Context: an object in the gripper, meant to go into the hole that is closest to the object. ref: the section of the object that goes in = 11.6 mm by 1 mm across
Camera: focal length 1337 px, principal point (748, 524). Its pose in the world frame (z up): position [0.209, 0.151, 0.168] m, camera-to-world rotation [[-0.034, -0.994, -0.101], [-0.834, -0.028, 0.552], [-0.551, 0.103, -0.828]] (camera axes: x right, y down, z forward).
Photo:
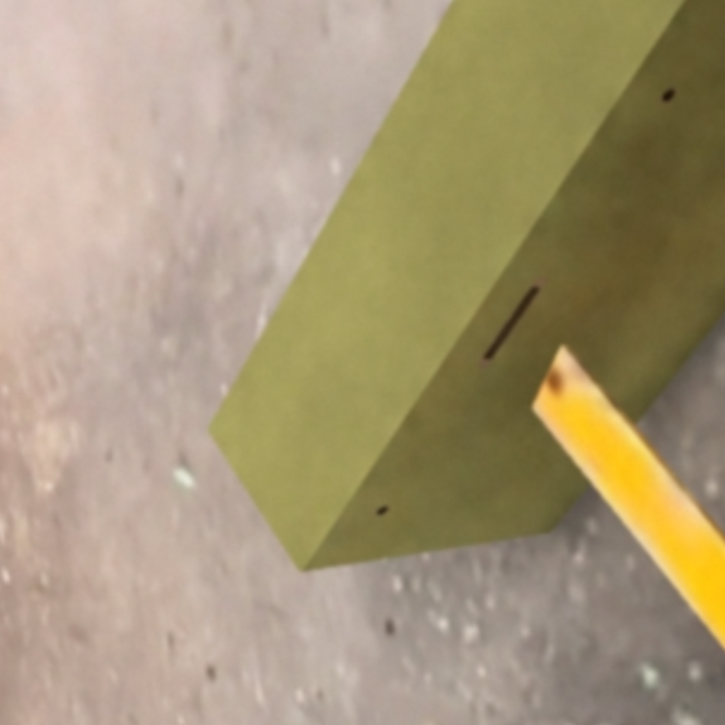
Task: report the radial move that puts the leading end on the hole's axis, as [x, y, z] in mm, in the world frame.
[0.6, -0.6, 0.7]
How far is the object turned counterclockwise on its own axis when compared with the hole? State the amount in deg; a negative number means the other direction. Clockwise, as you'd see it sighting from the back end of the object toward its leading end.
14
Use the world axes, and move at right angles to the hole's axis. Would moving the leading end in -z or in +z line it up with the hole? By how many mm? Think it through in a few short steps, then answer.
Move right ≈ 0.3 mm, along [0.58, -0.61, -0.54]
Move away from the camera ≈ -1.1 mm, along [-0.37, 0.39, -0.84]
z: 0.3 × -0.54 + -1.1 × -0.84 = 0.8 mm
Answer: +z, 0.8 mm
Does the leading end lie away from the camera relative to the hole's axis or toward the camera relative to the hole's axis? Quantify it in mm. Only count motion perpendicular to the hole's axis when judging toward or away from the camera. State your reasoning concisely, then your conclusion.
Leading end at (548, 375), hole at (511, 323)
Gap along the axis ≈ 8.2 mm
Pushed straight in, it lands at (512, 328)
Its miss has a component of 4.5 px away from the camera
Scale that way ≈ 4.15 px/mm
Offset = 4.5 / 4.15 = 1.1 mm
Answer: Away, 1.1 mm
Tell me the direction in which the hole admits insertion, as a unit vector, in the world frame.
[0.73, 0.68, 0.00]
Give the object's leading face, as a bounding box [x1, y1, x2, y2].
[530, 341, 567, 407]
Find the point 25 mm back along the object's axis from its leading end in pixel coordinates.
(670, 523)
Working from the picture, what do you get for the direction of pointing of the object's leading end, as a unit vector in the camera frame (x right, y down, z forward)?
[-0.62, -0.73, 0.28]
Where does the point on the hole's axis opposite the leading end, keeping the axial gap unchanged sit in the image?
(547, 370)
